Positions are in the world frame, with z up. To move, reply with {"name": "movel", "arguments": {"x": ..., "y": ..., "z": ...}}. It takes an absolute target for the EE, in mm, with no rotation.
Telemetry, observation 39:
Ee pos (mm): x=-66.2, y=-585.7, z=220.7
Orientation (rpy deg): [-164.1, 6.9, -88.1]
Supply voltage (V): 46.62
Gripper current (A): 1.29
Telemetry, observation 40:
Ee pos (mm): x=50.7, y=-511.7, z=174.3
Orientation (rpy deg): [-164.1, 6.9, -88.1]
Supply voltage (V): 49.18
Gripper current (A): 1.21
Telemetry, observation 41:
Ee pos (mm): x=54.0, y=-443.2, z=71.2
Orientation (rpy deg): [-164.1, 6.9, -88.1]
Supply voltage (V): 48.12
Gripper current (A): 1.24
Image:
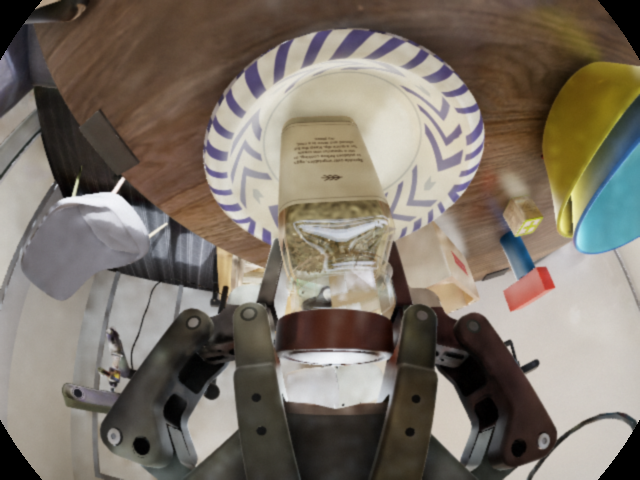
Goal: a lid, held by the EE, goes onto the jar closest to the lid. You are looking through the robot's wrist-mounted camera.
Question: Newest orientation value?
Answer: [-164.1, 6.9, -88.1]
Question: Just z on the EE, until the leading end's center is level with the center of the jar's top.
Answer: {"name": "movel", "arguments": {"x": 54.0, "y": -443.2, "z": 67.5}}
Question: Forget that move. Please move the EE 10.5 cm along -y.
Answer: {"name": "movel", "arguments": {"x": 54.0, "y": -548.2, "z": 71.2}}
